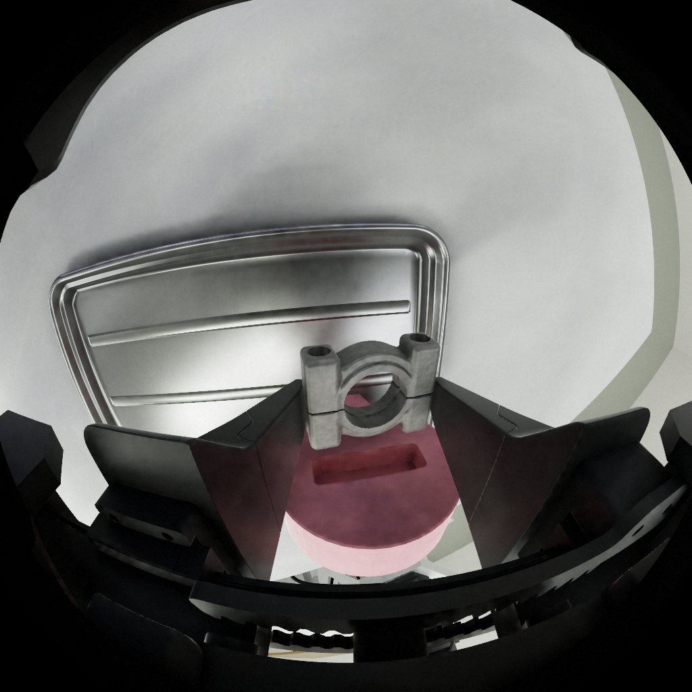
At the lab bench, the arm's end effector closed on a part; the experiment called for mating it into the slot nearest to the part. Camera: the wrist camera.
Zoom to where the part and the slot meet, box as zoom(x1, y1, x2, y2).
zoom(240, 310, 470, 540)
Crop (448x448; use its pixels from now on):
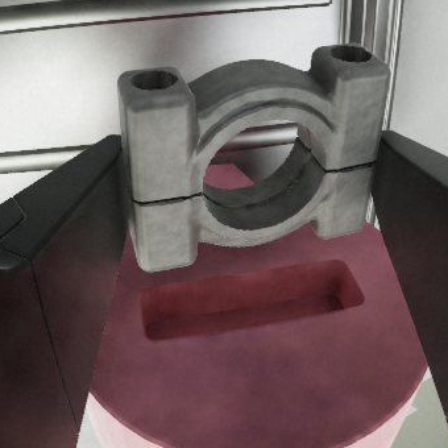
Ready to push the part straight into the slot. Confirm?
Not yet. Twist the part 5° clockwise, as seen from its tail end. Then push it straight in.
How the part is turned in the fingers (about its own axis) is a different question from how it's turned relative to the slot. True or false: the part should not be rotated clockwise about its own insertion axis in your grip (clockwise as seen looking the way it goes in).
False
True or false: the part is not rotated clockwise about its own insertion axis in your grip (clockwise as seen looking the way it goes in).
True
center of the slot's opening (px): x=252, y=298
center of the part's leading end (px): x=251, y=237
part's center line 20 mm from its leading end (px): x=255, y=157
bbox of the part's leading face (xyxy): [132, 198, 366, 280]
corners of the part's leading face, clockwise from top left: x=132, y=236, x=338, y=198, x=366, y=233, x=143, y=280
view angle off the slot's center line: 43°
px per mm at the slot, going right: 4.3
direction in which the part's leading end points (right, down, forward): [0.00, 0.91, 0.41]
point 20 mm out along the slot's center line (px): x=255, y=233
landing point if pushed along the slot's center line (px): x=247, y=299
